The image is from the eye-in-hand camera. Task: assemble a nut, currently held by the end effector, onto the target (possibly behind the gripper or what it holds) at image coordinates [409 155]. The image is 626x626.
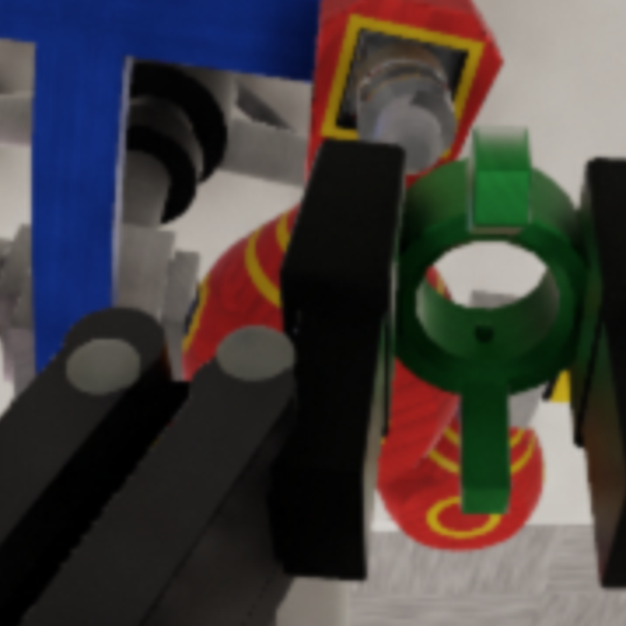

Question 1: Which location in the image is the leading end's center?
(484, 245)
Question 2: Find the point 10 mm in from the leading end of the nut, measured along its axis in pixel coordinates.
(488, 305)
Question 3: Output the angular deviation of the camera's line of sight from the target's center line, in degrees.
32°
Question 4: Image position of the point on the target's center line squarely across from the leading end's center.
(418, 266)
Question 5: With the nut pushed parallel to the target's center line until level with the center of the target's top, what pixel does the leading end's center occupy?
(465, 137)
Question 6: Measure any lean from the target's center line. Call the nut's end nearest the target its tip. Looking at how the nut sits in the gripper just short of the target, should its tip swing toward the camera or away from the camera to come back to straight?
Its tip should swing 9° toward the camera.
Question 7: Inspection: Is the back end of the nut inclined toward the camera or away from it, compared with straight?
The back end is inclined 9° toward the camera.
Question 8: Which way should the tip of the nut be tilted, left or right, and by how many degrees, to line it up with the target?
Left, 3 degrees
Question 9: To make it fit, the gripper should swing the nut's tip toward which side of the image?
Left
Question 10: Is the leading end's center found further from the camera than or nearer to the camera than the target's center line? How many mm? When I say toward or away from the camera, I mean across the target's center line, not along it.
Nearer, 1 mm
